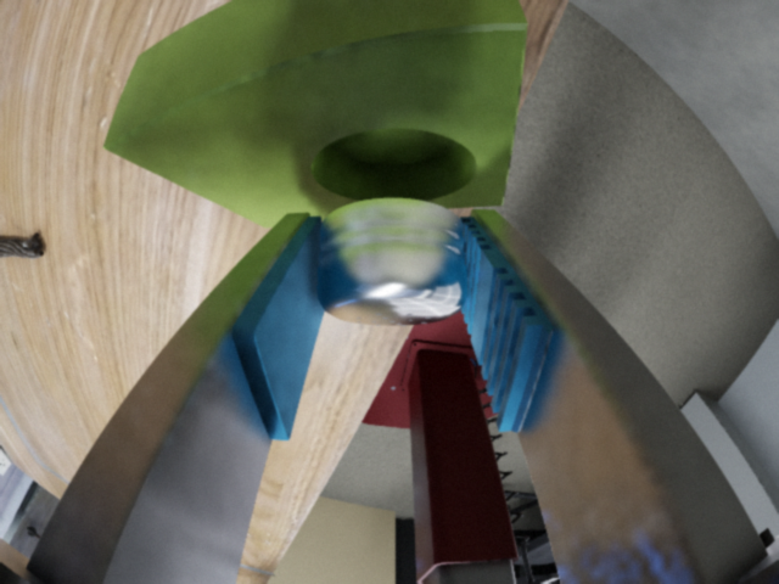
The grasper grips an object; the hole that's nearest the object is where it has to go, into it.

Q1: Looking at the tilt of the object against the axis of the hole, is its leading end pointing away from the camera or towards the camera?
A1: away
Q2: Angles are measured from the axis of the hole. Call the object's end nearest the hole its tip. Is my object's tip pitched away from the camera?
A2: Yes.
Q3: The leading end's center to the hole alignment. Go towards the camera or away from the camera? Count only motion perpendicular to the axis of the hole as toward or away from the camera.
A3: towards
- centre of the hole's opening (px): (394, 173)
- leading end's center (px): (392, 232)
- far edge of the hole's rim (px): (394, 203)
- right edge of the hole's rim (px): (475, 174)
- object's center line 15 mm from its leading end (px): (392, 294)
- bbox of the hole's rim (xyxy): [311, 128, 476, 203]
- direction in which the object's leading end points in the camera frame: [0.00, -0.97, 0.24]
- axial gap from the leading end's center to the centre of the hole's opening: 13 mm
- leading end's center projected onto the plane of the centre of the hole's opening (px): (391, 183)
